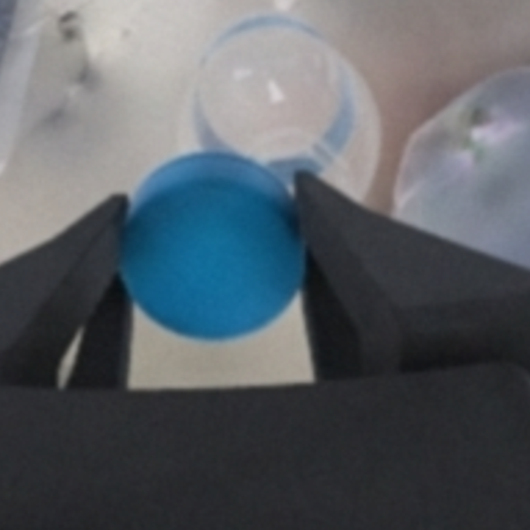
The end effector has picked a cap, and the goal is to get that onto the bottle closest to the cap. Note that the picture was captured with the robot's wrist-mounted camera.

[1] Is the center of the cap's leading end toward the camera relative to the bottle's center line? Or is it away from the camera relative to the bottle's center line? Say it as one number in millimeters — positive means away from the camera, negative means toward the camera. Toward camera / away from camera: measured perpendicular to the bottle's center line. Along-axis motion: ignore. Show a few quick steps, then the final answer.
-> Leading end at (213, 231), bottle at (292, 206)
Gap along the axis ≈ 33.5 mm
Pushed straight on, it lands at (219, 181)
Its miss has a component of 28.8 px toward the camera
Scale that way ≈ 4.13 px/mm
Offset = 28.8 / 4.13 = 7.0 mm
Answer: -7.0
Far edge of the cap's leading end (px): (219, 305)
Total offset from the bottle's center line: 18.0 mm
